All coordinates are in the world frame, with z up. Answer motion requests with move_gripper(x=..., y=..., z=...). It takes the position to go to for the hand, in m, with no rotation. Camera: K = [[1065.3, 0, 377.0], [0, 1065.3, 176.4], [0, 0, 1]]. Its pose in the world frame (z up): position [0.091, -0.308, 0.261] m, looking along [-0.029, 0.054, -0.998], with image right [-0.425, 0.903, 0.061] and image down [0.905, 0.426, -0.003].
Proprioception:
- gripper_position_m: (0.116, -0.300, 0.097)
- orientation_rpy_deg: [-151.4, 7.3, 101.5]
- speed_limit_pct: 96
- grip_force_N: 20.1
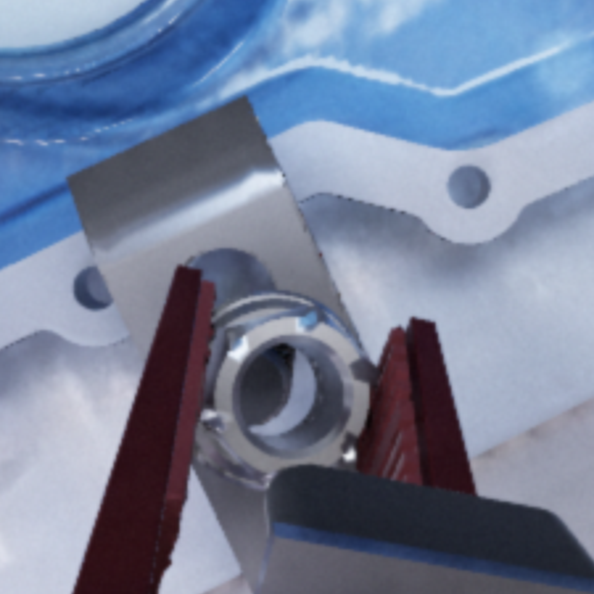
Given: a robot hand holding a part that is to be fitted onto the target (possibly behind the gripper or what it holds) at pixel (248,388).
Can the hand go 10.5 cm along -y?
move_gripper(x=0.116, y=-0.405, z=0.097)
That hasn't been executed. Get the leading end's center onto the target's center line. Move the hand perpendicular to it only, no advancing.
move_gripper(x=0.120, y=-0.303, z=0.097)
